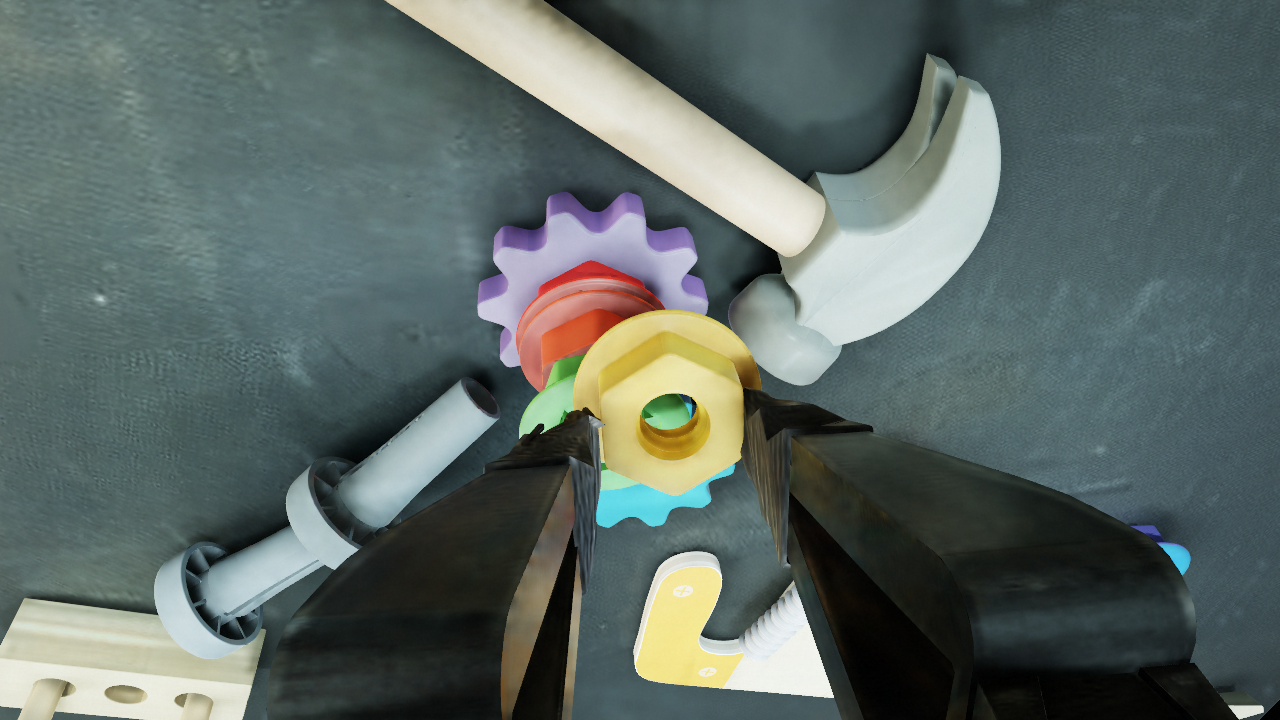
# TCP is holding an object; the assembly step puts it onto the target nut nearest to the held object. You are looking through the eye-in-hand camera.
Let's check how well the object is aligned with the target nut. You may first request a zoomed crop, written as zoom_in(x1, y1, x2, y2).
zoom_in(360, 70, 880, 590)
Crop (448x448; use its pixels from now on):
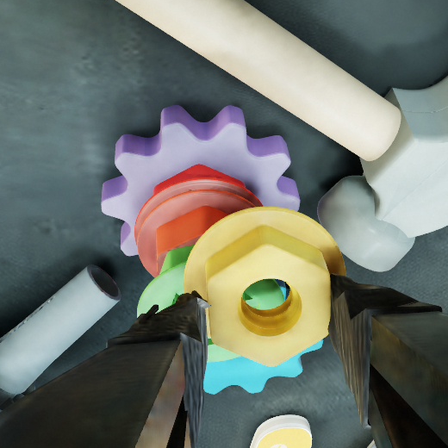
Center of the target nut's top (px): (211, 315)
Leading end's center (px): (264, 281)
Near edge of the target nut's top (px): (202, 261)
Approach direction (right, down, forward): [-0.10, -0.66, 0.74]
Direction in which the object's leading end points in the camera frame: [-0.05, -0.38, 0.92]
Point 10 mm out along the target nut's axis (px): (214, 348)
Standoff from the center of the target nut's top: 7 mm
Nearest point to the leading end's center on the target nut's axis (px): (213, 337)
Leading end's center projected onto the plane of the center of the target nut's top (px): (261, 260)

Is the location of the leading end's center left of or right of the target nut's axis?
Right

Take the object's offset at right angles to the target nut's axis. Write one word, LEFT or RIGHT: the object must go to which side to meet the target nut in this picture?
LEFT

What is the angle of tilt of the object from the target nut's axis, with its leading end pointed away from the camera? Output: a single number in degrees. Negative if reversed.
19.3

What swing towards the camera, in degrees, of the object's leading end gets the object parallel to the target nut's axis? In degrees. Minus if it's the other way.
19.3

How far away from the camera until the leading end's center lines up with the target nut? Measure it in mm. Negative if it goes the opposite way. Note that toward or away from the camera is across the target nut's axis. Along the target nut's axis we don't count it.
15

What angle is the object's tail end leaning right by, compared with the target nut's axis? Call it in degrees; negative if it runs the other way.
-0.6
